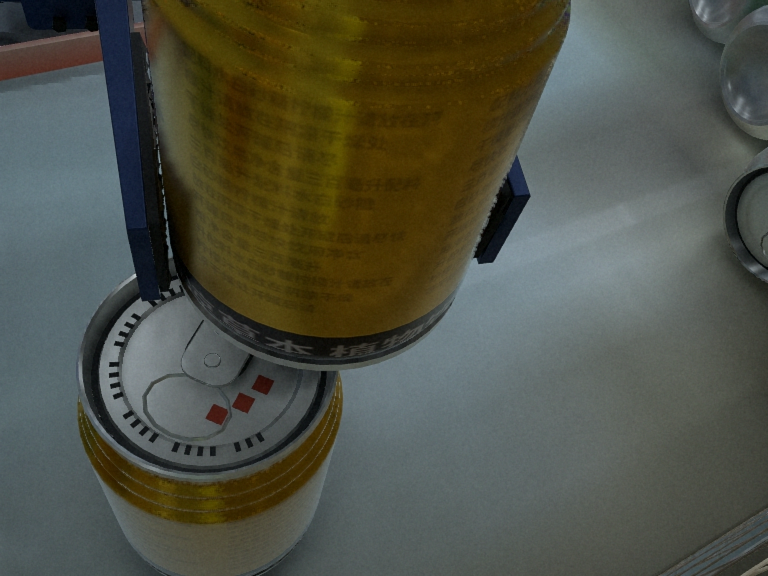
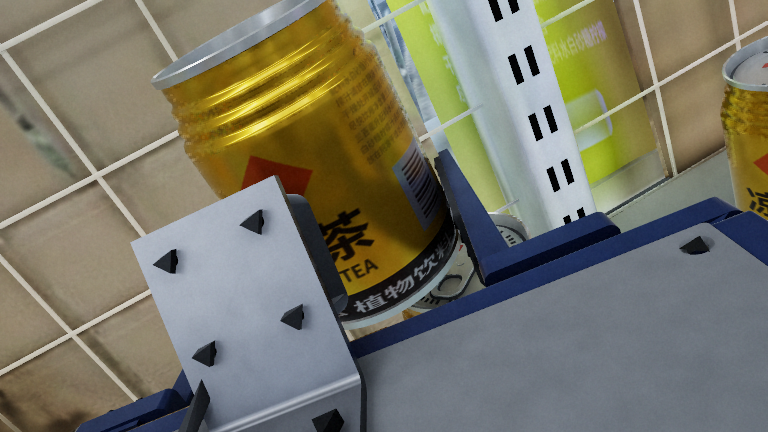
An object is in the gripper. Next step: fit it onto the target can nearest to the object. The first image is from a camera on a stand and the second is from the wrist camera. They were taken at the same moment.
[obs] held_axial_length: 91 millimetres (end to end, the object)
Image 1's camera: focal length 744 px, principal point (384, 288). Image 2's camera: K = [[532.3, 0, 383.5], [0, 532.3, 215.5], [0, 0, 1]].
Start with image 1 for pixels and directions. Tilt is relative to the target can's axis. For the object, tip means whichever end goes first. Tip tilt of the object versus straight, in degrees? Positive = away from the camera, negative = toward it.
-2°
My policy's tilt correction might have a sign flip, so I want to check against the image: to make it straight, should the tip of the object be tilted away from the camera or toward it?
The tip should be tilted away from the camera.
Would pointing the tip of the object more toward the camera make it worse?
Yes
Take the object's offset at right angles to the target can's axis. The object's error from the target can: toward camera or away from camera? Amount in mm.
Away from camera, 19 mm.
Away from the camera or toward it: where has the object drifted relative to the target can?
Away from it
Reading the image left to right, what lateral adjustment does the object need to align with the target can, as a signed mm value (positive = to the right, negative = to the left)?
-23 mm
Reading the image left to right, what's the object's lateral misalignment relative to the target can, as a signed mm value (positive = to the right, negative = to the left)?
+23 mm
